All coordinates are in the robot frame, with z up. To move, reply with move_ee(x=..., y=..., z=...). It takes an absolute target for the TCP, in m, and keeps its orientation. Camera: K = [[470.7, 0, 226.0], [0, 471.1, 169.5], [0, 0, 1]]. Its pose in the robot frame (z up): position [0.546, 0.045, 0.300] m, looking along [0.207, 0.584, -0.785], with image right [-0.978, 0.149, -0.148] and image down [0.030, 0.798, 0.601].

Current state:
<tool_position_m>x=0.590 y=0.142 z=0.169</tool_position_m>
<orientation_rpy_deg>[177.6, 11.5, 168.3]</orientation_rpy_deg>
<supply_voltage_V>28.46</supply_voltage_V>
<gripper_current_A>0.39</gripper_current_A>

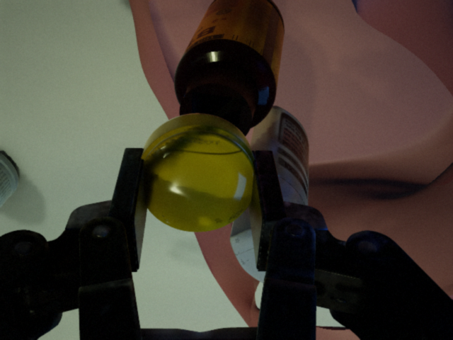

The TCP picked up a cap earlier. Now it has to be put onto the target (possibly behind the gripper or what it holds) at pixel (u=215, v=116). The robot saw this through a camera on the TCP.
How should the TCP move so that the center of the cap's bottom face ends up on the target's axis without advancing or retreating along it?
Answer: move_ee(x=0.591, y=0.146, z=0.169)

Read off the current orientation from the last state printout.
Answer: [177.6, 11.5, 168.3]
